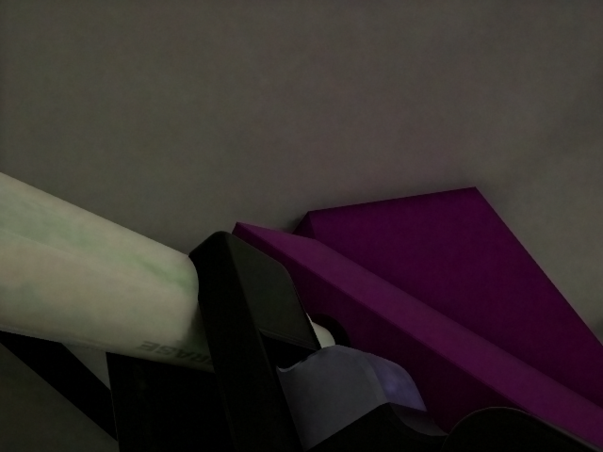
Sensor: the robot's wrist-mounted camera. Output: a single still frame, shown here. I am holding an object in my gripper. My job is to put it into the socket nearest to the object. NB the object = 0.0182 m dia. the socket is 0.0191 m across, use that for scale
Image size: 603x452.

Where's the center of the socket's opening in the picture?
(318, 352)
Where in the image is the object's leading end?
(314, 352)
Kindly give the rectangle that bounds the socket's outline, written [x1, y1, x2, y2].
[287, 313, 351, 392]
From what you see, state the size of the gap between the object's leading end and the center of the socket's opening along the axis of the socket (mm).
2.3
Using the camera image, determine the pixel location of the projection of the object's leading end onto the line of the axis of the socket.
(313, 353)
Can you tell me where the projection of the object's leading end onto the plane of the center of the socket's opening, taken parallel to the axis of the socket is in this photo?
(319, 352)
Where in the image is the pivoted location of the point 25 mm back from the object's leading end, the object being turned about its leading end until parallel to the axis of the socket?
(246, 361)
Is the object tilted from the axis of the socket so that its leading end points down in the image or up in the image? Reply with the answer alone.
down
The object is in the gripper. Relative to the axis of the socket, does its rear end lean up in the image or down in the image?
up
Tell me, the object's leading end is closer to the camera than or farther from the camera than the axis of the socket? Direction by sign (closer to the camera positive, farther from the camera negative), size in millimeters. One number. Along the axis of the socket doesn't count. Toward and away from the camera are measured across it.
+0.3
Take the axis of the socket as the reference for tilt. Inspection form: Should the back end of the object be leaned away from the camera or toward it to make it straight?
The back end should be leaned 4° away from the camera.
